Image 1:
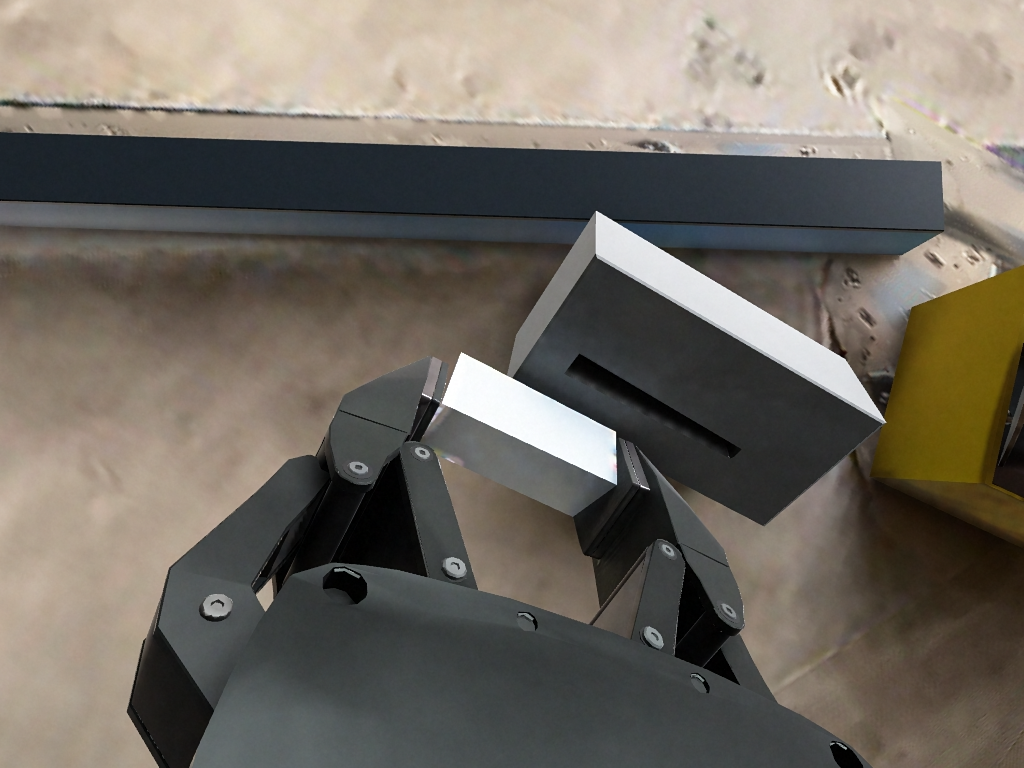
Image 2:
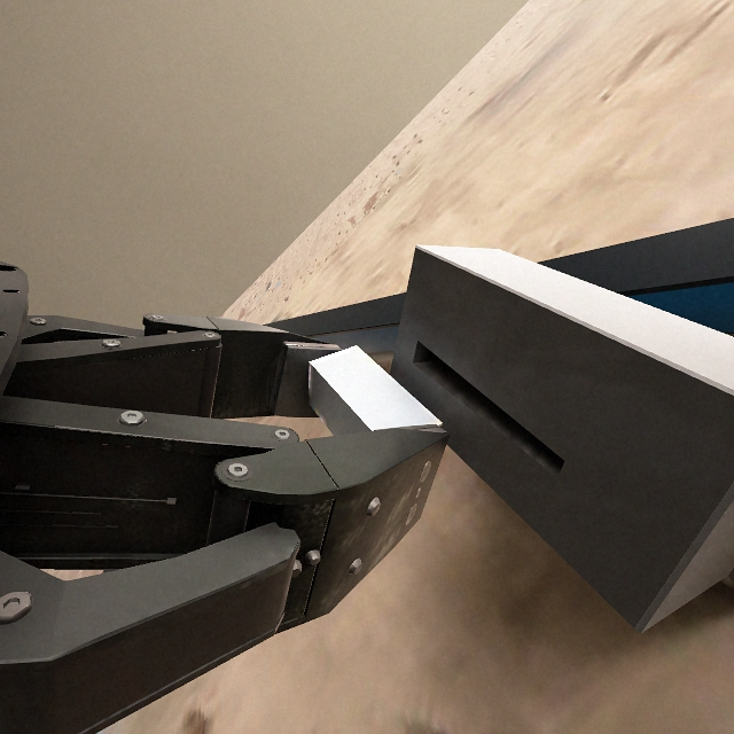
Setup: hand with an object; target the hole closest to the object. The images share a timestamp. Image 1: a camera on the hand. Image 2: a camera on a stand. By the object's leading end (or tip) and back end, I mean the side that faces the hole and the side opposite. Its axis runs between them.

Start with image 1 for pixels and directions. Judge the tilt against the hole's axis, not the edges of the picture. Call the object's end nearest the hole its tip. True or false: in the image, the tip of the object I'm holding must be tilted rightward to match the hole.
False
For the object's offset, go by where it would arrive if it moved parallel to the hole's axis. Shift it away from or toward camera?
Away
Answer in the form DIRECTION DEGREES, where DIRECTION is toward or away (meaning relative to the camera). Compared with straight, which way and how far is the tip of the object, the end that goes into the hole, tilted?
toward 9
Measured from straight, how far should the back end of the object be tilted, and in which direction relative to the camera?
9°, toward the camera
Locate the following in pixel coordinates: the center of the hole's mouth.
x=658, y=408
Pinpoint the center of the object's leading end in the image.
x=540, y=393
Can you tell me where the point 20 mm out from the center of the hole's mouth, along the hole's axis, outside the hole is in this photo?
x=664, y=456
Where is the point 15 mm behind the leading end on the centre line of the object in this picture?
x=533, y=435
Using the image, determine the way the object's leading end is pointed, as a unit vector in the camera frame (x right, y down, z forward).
[0.15, -0.66, 0.73]
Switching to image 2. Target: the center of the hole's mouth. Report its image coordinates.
x=475, y=397
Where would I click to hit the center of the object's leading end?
x=394, y=380
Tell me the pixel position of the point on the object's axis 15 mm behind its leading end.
x=351, y=393
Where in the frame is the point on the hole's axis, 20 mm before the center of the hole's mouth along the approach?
x=407, y=408
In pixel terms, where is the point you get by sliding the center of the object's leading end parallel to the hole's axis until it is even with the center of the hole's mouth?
x=402, y=379
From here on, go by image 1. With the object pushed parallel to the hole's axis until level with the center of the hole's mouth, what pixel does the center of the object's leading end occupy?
x=541, y=387
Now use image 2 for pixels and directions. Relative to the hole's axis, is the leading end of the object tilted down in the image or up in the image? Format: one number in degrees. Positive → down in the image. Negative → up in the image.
-9
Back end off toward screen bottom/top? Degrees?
Toward screen bottom, 9°
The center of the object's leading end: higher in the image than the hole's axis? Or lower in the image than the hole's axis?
Higher
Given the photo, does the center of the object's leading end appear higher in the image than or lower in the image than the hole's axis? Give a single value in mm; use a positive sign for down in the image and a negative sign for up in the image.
-8
